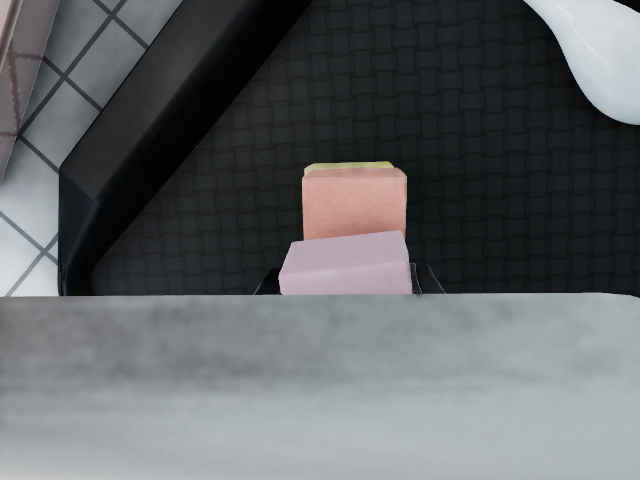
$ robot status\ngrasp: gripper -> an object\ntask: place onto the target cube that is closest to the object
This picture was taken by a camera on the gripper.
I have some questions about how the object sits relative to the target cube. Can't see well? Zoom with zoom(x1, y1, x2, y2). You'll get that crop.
zoom(250, 100, 630, 480)
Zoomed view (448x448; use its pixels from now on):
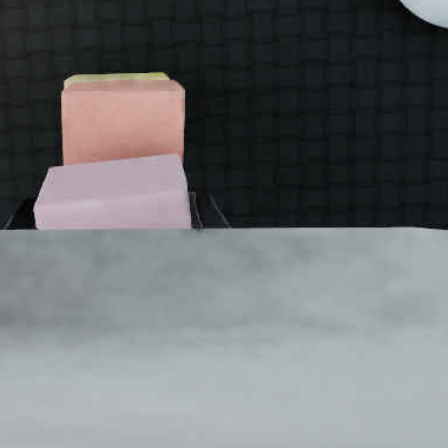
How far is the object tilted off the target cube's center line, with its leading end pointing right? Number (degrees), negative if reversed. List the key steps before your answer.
Leading end at (120, 221)
10 mm back along its center line: (120, 234)
If it were straight, that would be at (119, 231)
The difference has a component of 0.7 px right
At about 3.97 px/mm, that's 0.7 / 3.97 = 0.2 mm
Its rear end leans asin(0.2 / 10) = 1° that way, so its leading end points left
Answer: -1
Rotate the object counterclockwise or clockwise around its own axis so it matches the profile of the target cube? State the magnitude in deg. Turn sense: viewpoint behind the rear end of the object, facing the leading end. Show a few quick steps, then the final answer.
Across its leading end, its midline runs from (56, 227) to (184, 214)
Matched to the target cube, that would run from (56, 222) to (184, 220)
So it's rolled about 5° counterclockwise
Answer: Clockwise, 5 deg
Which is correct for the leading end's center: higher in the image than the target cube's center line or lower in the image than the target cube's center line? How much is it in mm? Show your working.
Leading end at (120, 221), target cube at (123, 150)
Gap along the axis ≈ 14.9 mm
Pushed straight on, it lands at (121, 207)
Its miss has a component of 56.6 px down in the image
Scale that way ≈ 3.44 px/mm
Offset = 56.6 / 3.44 = 16.5 mm
Answer: Lower, 16.5 mm
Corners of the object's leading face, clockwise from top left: (48, 166), (178, 152), (190, 274), (65, 285)
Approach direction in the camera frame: [0.07, -0.19, 0.98]
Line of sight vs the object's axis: 19 deg
